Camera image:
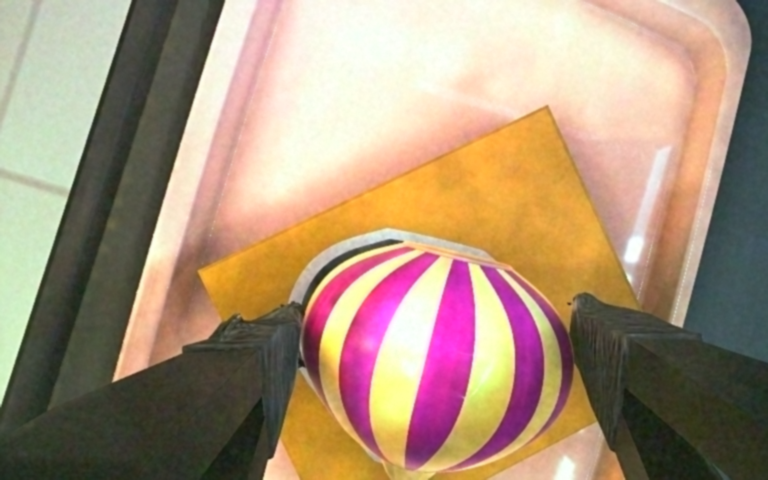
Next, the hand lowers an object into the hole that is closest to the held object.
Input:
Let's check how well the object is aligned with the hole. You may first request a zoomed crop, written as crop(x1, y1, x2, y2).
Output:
crop(200, 50, 630, 480)
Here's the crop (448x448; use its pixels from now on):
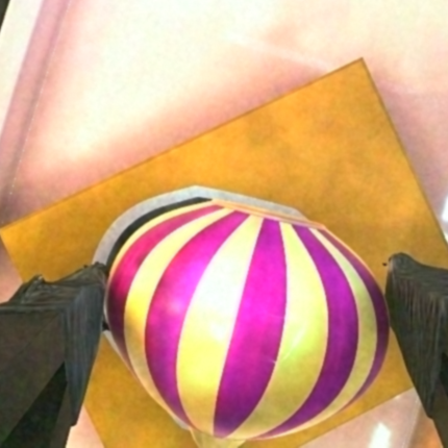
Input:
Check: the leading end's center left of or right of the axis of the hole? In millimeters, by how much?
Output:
0 mm
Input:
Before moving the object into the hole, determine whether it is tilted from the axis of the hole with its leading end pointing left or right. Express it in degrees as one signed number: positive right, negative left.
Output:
7
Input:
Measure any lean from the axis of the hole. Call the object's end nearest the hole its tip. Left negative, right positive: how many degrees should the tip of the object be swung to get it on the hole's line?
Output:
-7°
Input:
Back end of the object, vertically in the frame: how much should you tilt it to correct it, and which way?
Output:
3°, up
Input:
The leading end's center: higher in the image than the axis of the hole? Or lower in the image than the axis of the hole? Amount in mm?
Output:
0 mm
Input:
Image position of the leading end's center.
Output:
(243, 313)
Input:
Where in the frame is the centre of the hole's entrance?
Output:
(223, 298)
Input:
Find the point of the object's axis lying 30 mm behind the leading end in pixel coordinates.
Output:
(254, 351)
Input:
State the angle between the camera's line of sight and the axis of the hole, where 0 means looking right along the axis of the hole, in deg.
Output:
12°
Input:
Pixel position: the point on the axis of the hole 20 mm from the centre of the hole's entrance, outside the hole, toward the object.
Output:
(237, 311)
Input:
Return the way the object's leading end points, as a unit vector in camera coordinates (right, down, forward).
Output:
[0.01, -0.05, 1.00]
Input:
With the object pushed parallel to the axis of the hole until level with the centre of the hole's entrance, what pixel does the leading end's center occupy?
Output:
(225, 296)
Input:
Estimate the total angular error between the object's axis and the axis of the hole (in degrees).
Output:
7°
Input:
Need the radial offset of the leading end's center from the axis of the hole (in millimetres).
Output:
0 mm
